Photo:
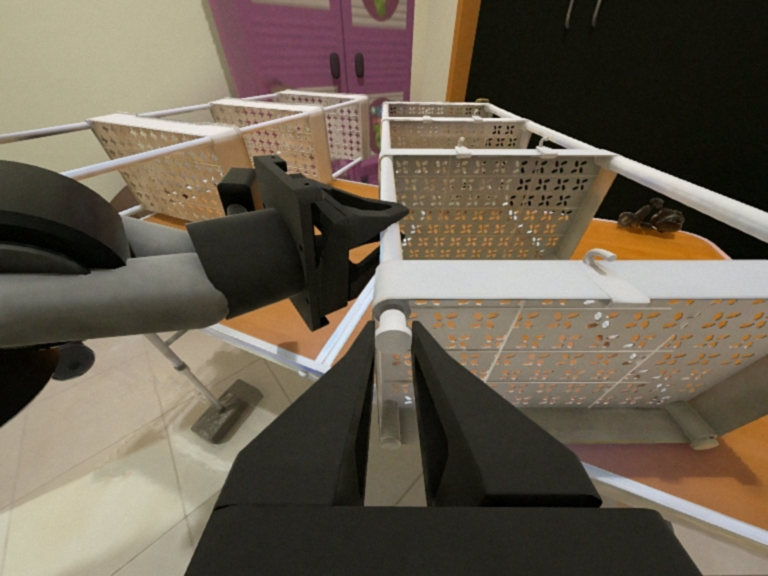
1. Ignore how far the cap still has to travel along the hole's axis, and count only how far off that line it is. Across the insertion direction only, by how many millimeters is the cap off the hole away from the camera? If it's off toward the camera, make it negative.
+2.2 mm
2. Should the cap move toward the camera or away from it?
toward
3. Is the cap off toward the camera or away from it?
away
